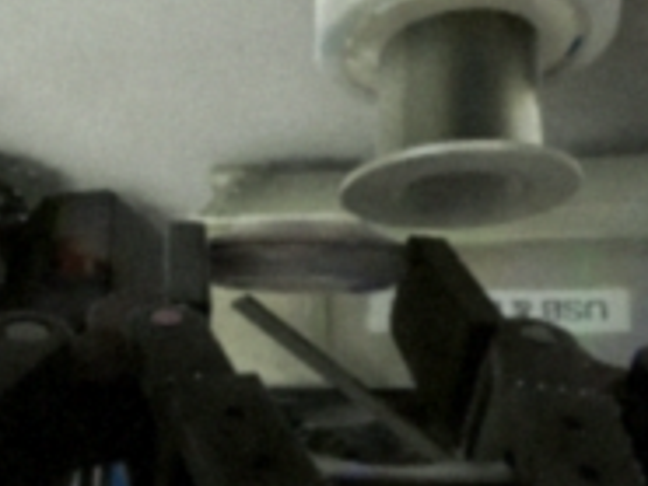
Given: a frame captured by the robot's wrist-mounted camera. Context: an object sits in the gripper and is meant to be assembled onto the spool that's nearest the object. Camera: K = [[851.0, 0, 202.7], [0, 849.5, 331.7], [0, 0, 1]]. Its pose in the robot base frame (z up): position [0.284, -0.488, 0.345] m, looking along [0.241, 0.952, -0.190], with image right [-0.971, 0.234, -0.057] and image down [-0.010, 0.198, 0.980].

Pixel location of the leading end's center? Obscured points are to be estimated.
(302, 230)

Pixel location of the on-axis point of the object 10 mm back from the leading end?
(300, 280)

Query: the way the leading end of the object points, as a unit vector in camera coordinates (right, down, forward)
[0.03, -1.00, 0.04]

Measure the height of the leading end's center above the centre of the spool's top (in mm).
5.6 mm

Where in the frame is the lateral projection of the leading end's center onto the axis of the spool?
(456, 223)

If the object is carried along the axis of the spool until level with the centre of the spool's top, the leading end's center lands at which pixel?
(303, 203)

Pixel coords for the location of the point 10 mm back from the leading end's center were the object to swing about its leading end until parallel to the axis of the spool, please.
(300, 278)

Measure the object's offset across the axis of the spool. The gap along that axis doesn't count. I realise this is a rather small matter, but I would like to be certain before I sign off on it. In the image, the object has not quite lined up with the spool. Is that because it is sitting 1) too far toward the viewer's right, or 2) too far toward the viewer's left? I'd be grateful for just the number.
2

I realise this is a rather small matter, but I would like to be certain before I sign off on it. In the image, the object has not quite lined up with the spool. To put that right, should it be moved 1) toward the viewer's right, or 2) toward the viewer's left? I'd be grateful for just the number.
1

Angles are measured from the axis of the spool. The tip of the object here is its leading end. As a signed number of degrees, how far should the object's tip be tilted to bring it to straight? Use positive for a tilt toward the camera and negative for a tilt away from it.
-9°

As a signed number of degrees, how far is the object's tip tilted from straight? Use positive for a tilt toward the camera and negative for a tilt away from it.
+9°

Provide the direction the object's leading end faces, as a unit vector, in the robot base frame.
[-0.01, -0.15, -0.99]

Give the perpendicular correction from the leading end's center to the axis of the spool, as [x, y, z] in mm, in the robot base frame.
[-29.5, -2.1, 0.0]

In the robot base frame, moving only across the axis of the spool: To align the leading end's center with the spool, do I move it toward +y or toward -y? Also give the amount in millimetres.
-y, 2.1 mm

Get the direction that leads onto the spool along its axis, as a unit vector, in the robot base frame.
[0.00, 0.00, -1.00]

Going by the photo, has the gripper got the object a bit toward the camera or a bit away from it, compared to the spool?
A bit away from the camera, 3.4 mm.

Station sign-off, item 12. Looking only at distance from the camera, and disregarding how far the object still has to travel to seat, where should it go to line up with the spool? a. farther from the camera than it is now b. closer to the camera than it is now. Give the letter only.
b
